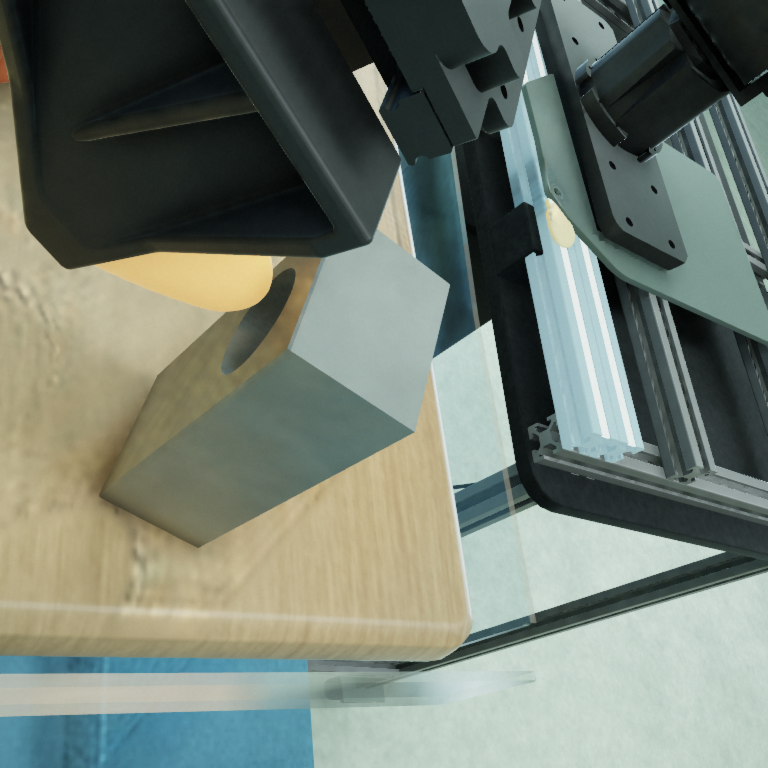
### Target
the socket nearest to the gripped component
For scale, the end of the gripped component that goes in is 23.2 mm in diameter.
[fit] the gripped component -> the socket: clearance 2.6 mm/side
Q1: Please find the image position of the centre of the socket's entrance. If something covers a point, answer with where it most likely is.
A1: [257, 320]

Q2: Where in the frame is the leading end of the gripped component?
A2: [264, 295]

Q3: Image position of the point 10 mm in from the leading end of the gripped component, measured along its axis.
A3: [228, 267]

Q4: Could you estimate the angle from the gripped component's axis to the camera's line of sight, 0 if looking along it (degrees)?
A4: 77

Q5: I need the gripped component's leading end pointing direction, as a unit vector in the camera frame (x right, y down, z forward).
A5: [0.73, 0.56, 0.39]

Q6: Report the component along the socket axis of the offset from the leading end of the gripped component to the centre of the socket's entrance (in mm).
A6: 2

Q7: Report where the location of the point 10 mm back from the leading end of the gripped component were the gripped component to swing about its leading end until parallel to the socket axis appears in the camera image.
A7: [226, 269]

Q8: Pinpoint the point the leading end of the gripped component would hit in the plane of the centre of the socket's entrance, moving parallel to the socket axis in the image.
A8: [272, 300]

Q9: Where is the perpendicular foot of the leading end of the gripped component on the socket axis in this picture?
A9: [249, 315]

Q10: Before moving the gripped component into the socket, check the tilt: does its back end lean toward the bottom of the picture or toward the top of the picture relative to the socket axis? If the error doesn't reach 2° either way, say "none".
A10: up
